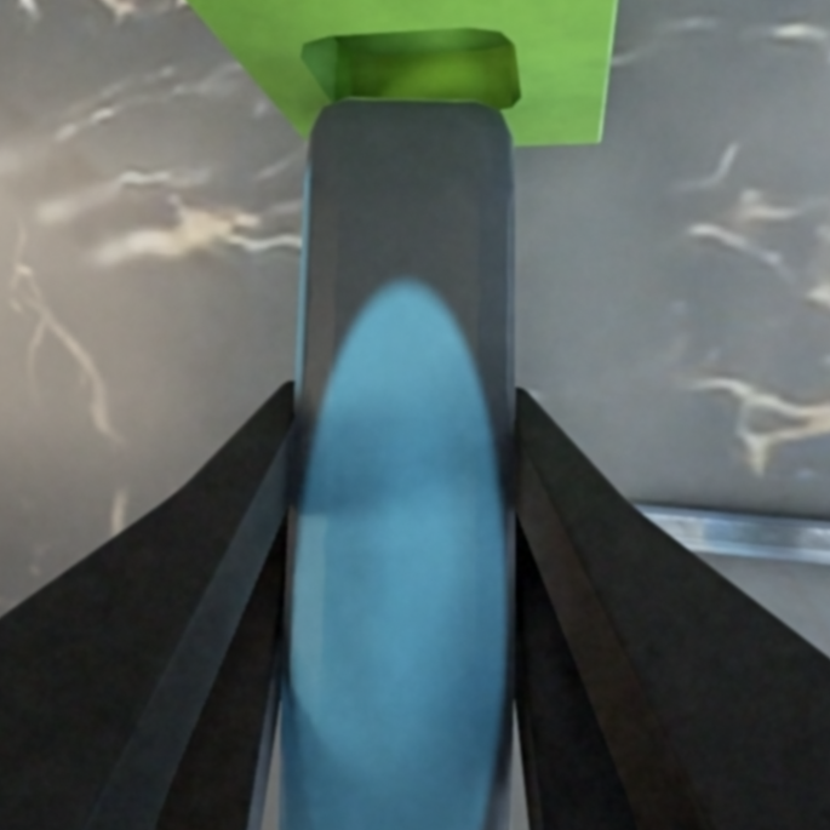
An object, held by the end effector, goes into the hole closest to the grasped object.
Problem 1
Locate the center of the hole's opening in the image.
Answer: [415, 78]
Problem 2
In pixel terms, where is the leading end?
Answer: [411, 112]
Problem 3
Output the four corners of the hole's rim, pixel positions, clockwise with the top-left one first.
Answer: [287, 38], [512, 24], [523, 111], [342, 119]
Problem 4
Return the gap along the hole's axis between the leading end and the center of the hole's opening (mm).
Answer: 3.2 mm
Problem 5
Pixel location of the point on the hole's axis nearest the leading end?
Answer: [415, 100]
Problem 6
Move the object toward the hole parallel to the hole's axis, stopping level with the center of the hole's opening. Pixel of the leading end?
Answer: [412, 90]
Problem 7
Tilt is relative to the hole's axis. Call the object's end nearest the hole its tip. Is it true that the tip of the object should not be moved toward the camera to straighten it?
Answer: Yes
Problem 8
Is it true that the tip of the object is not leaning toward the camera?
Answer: No
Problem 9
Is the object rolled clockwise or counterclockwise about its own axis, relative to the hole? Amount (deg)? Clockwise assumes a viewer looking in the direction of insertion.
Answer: clockwise, 10 degrees
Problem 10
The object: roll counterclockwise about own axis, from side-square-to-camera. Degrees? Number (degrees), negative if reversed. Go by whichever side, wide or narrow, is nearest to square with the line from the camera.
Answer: 0
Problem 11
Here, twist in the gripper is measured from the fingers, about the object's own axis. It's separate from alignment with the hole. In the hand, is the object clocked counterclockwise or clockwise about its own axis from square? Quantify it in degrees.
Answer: counterclockwise, 1 degree
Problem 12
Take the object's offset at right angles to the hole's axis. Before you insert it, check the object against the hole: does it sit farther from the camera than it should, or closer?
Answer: Farther
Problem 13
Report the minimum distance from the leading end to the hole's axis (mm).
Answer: 4.1 mm
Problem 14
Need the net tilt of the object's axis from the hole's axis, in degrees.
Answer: 8 degrees
